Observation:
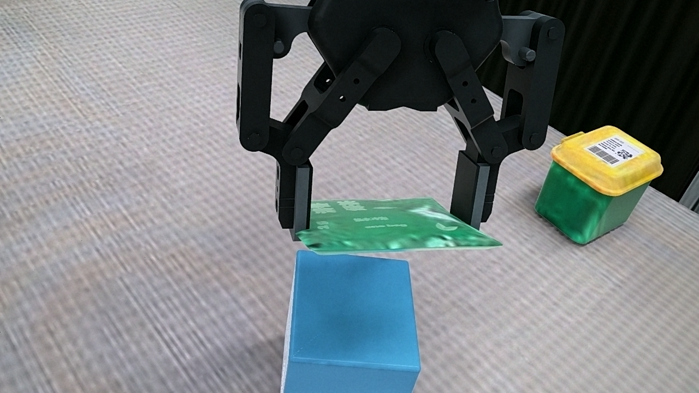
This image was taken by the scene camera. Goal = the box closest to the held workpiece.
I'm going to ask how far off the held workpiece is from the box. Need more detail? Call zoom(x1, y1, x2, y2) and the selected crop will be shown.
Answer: zoom(250, 43, 600, 393)
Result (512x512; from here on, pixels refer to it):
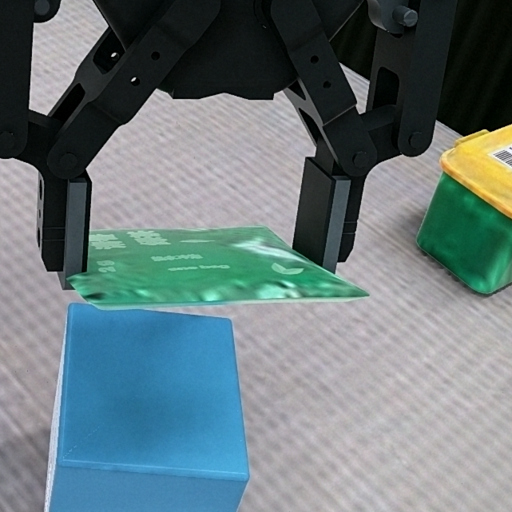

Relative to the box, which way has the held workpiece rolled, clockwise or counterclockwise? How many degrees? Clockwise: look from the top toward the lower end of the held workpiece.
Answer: Counterclockwise, 8°

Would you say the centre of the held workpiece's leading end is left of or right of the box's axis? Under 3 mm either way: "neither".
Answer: neither

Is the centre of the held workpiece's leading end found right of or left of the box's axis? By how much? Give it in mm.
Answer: Right, 2.1 mm

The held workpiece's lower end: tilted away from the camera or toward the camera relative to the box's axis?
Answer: Toward

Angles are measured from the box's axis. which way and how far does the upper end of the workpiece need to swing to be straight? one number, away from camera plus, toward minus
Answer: -26°

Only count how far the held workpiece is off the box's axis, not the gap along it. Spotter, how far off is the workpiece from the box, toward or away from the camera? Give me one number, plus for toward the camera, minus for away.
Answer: +3.4 mm

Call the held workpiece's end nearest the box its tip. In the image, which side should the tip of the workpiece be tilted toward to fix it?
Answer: Left

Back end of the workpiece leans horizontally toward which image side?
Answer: Left

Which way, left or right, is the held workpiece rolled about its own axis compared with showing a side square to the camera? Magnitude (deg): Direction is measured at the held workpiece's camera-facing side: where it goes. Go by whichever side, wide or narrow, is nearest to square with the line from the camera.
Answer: Right, 15°

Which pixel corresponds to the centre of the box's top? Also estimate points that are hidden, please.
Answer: (153, 382)

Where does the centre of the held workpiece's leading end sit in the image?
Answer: (186, 268)

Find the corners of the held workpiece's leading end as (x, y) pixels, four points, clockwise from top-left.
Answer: (47, 239), (259, 235), (362, 303), (82, 314)

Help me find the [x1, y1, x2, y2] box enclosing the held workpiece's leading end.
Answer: [47, 235, 362, 314]

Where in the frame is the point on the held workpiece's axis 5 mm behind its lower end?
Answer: (186, 253)

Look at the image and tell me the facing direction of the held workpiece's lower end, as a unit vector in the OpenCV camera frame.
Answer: [-0.02, 0.98, 0.20]

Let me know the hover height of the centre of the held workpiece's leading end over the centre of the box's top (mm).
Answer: 62.6 mm

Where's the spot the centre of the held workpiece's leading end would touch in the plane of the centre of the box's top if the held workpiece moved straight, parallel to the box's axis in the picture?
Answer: (156, 390)

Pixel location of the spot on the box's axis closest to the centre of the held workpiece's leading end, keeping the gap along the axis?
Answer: (181, 260)
